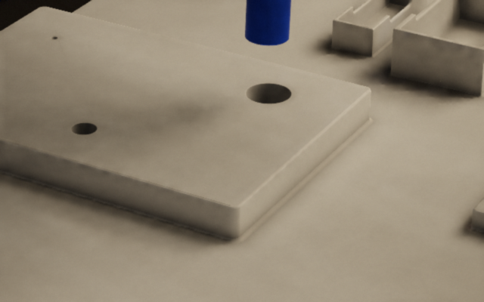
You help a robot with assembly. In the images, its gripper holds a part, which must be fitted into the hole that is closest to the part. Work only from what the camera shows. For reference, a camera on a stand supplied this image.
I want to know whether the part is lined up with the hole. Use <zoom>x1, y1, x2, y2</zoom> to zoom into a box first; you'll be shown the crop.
<zoom>170, 0, 350, 180</zoom>
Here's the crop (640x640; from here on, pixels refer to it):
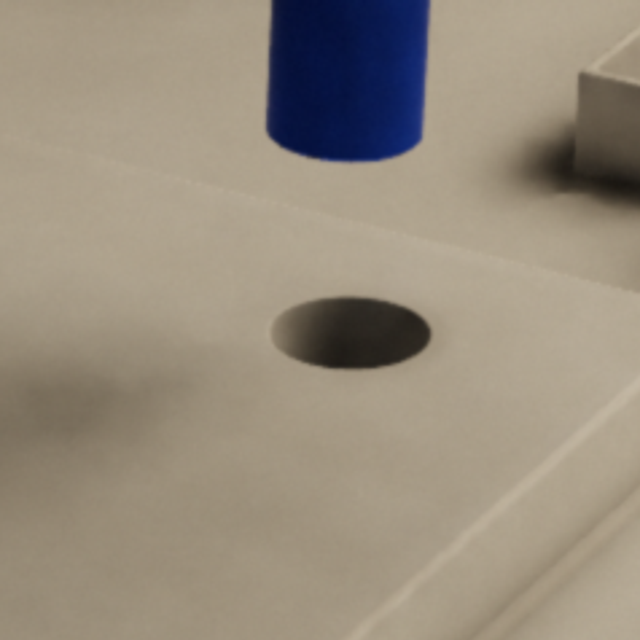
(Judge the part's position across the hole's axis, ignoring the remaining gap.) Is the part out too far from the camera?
No
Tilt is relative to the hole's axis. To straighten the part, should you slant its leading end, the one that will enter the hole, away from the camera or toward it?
away
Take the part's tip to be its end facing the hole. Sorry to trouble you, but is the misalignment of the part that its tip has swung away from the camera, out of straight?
No
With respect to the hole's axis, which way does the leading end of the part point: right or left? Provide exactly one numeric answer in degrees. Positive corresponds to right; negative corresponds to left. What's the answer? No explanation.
-2
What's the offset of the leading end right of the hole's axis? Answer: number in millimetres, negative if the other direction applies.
-1.0
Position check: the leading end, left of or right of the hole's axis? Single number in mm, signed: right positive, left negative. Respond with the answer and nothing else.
-1.0
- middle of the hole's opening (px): (349,332)
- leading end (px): (344,135)
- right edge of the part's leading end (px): (422,139)
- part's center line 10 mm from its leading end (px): (348,44)
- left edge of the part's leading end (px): (265,132)
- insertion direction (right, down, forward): [-0.01, 0.88, 0.47]
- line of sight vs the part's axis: 69 degrees
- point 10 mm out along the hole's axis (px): (351,246)
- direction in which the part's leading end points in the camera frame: [-0.04, 0.91, 0.42]
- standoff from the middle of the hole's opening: 23.8 mm
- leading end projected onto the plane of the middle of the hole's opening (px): (339,342)
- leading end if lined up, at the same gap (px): (353,125)
